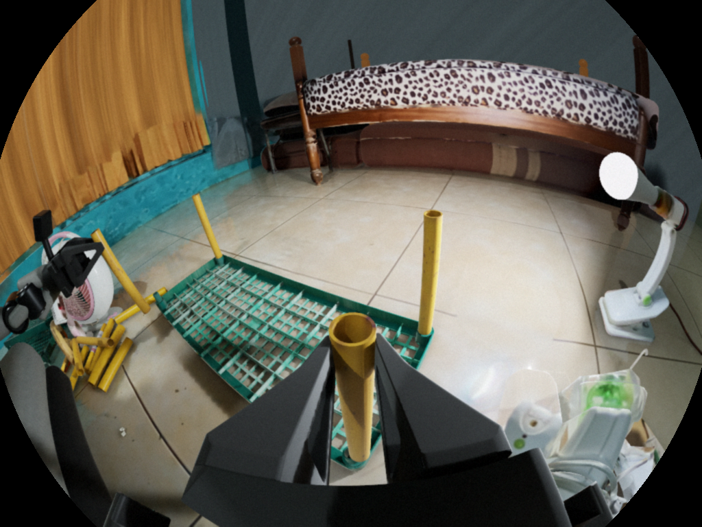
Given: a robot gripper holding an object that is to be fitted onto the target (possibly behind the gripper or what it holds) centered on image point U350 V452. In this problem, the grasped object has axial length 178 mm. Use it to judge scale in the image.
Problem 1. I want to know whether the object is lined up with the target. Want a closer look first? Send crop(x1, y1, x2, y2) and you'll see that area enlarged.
crop(300, 400, 400, 500)
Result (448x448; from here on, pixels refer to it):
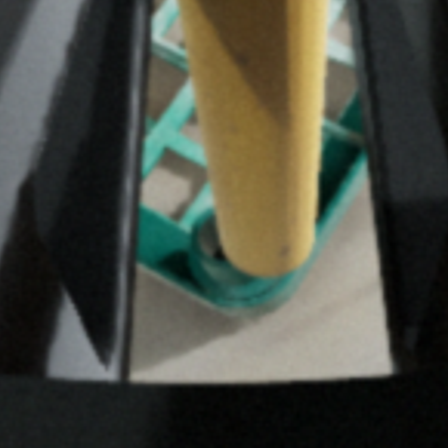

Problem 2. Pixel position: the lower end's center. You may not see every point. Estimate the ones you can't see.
[267, 237]

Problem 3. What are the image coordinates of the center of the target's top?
[225, 235]

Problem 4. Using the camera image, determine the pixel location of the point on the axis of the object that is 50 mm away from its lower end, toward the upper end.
[262, 164]

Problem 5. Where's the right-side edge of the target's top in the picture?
[262, 234]

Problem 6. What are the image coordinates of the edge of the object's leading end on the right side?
[314, 235]

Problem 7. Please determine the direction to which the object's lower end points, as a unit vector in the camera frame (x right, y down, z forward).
[0.04, 0.86, 0.51]

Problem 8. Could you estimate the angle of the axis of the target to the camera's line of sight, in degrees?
15°

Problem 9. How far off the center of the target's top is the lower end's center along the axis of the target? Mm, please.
Can't tell exactly from nearly end-on: about 0 to 10 mm. A side view would settle it.

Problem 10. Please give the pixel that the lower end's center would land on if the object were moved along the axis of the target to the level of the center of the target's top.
[269, 241]

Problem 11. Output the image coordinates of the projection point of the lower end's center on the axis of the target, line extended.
[223, 231]

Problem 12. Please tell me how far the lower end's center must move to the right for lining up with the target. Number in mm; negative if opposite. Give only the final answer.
-9.3

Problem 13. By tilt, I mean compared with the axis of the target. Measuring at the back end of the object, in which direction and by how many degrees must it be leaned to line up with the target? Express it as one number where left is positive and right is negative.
+5°

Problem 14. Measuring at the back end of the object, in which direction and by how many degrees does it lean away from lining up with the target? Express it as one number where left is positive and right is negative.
-5°

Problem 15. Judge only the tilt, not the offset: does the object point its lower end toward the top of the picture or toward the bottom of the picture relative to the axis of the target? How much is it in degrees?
Down, 3°

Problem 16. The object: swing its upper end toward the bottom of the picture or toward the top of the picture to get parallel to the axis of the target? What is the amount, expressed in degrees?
Down, 3°

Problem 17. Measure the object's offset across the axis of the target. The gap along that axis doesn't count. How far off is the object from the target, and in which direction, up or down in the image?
1.6 mm down

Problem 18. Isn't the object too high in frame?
No
